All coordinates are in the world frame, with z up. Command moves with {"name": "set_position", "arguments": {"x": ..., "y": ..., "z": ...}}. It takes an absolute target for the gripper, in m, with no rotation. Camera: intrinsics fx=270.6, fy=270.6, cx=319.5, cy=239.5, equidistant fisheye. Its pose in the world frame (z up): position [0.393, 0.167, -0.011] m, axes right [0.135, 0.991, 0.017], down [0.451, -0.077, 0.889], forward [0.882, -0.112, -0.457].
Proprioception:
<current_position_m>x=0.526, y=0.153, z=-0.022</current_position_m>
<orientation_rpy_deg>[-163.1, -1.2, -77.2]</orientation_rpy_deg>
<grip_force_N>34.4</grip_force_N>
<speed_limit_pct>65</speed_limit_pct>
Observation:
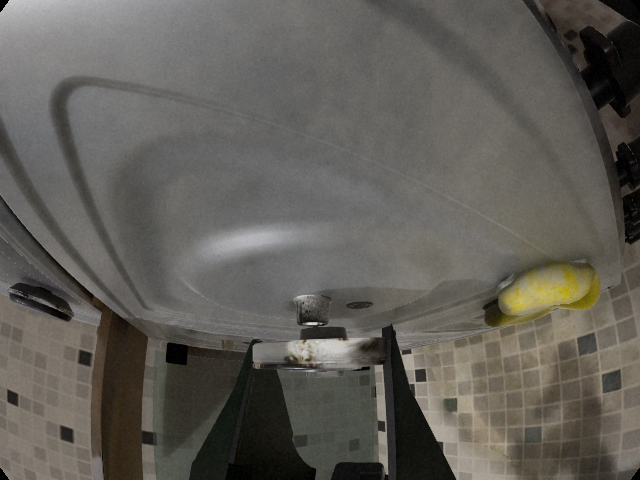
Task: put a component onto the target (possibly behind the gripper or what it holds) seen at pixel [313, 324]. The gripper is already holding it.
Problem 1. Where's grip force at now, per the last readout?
34.4 N
